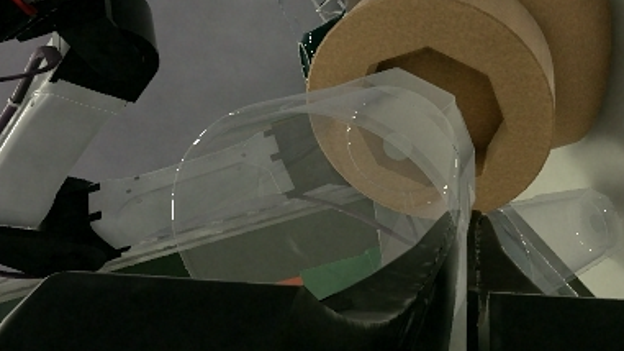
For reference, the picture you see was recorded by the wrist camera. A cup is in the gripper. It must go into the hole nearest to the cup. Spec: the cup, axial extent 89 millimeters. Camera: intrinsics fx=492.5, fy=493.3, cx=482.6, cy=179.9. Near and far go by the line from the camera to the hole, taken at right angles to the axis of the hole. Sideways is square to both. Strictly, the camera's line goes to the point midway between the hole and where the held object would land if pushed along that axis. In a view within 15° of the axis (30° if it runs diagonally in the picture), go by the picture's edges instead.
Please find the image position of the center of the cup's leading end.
(399, 143)

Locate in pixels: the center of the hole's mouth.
(429, 123)

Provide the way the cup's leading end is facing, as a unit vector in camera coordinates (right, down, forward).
[0.10, -0.41, 0.91]

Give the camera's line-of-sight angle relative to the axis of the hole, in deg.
31°

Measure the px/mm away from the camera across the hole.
1.8

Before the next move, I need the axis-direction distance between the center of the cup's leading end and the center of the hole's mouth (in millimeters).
21.9 mm

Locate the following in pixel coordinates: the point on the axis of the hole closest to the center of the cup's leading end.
(419, 147)

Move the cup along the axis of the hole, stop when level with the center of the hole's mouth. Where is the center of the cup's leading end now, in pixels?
(410, 120)

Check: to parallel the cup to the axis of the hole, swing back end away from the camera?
yes

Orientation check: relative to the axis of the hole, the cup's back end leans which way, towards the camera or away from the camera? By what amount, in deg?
towards, 10°

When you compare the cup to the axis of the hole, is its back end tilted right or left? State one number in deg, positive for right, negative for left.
-5

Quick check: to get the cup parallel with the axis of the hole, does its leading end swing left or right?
left

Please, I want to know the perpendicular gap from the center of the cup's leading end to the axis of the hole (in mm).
9.0 mm
